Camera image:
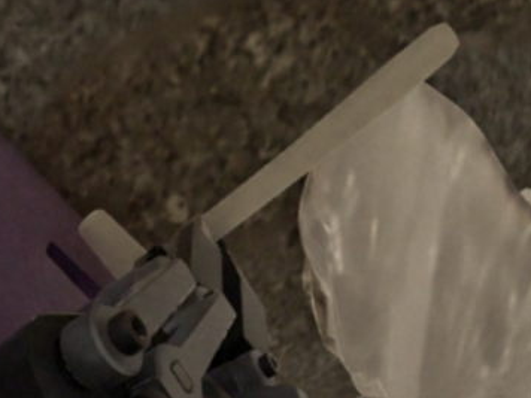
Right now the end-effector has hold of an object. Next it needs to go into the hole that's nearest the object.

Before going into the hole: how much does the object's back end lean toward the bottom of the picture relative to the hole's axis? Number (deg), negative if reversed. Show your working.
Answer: Leading end at (128, 290)
50 mm back along its center line: (249, 198)
If it were straight, that would be at (248, 196)
The difference has a component of 2.7 px toward the bottom of the picture
At about 3.2 px/mm, that's 2.7 / 3.2 = 0.8 mm
Its back end leans asin(0.8 / 50) = 1° that way, so its leading end points toward the top of the picture
So: +1
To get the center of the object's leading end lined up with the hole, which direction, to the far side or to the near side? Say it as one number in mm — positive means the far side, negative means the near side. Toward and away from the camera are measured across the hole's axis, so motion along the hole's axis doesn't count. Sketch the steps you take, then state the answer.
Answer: Leading end at (128, 290), hole at (107, 305)
Gap along the axis ≈ 4.9 mm
Pushed straight in, it lands at (116, 299)
Its miss has a component of 11.2 px to the far side
Scale that way ≈ 1.05 px/mm
Offset = 11.2 / 1.05 = 10.7 mm
So: -10.7
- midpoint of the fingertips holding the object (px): (202, 226)
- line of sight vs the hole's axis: 69°
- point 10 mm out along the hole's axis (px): (131, 287)
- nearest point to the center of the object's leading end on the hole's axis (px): (119, 296)
